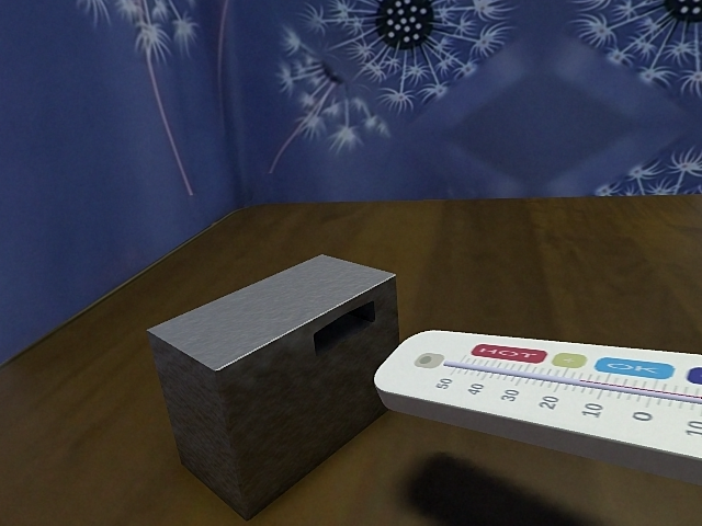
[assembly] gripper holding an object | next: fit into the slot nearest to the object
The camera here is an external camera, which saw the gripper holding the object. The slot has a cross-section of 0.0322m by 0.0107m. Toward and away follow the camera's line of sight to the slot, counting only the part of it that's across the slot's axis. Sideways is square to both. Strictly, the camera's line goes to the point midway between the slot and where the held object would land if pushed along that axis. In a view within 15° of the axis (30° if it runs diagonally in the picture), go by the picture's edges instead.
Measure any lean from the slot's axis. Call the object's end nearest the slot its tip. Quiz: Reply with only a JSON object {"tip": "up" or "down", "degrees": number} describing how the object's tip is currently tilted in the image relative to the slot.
{"tip": "down", "degrees": 10}
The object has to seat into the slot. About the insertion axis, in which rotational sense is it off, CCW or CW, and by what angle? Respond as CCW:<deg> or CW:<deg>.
CCW:12
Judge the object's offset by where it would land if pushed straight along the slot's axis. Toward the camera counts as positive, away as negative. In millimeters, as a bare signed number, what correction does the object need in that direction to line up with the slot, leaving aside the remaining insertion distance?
-4.9
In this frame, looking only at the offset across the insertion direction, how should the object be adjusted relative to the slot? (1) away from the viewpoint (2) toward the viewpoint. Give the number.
1
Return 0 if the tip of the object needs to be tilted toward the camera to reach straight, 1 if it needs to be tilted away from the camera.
0
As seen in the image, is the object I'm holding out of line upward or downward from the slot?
downward
